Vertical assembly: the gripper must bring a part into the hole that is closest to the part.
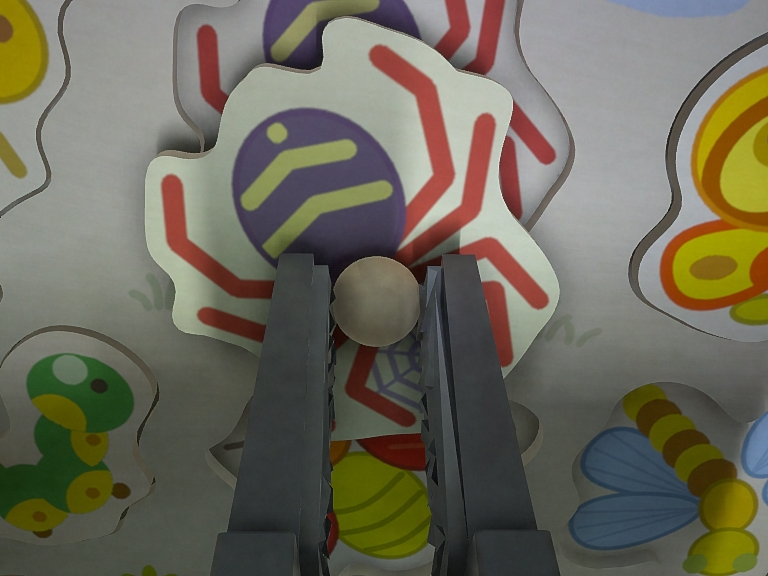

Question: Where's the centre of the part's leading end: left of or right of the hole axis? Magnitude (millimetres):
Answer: Left, 6 mm
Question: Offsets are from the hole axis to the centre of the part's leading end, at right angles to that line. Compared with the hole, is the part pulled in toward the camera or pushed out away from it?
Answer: Pushed out
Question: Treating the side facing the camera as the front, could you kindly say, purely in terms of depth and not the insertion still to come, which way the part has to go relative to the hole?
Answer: Toward the front
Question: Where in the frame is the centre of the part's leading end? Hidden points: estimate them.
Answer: (363, 248)
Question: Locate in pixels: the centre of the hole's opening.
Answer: (385, 114)
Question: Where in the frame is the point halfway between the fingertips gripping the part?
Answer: (376, 297)
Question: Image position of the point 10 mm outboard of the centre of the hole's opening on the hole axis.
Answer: (389, 129)
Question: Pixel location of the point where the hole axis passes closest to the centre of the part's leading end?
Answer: (389, 130)
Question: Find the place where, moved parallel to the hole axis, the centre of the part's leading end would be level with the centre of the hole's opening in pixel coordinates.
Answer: (361, 224)
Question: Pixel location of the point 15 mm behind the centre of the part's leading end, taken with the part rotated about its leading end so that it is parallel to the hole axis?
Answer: (365, 290)
